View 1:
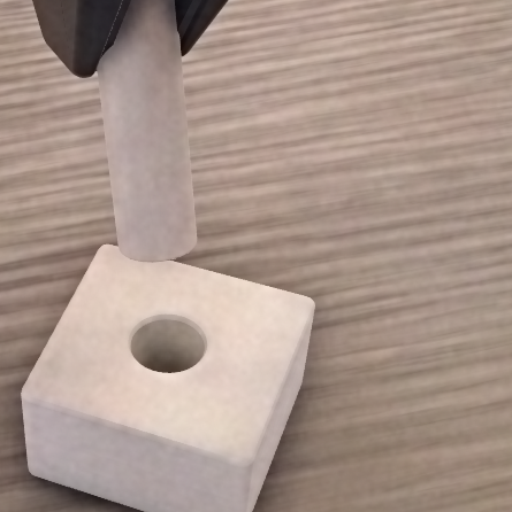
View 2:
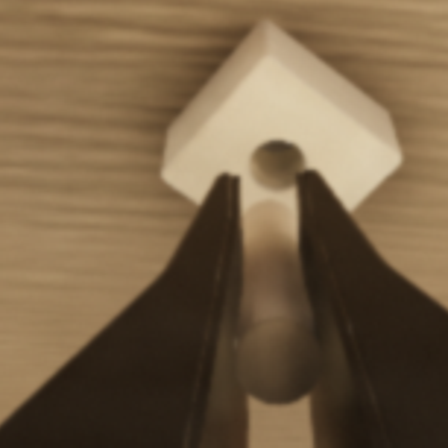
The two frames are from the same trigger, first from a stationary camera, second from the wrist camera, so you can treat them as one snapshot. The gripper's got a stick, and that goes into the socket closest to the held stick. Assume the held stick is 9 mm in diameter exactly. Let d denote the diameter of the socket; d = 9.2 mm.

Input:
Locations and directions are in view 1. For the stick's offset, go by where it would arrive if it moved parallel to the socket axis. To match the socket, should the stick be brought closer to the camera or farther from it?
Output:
Farther
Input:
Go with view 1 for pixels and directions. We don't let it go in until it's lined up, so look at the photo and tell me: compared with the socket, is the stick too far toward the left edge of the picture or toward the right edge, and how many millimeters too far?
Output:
Toward the left edge, 1.6 mm
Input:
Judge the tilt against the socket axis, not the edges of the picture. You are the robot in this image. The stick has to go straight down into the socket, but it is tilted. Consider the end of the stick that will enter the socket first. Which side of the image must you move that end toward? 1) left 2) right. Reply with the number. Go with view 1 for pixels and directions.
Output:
1
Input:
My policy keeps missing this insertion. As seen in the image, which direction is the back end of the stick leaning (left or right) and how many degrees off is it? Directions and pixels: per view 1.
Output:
Left, 7 degrees
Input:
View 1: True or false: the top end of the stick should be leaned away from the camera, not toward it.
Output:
False
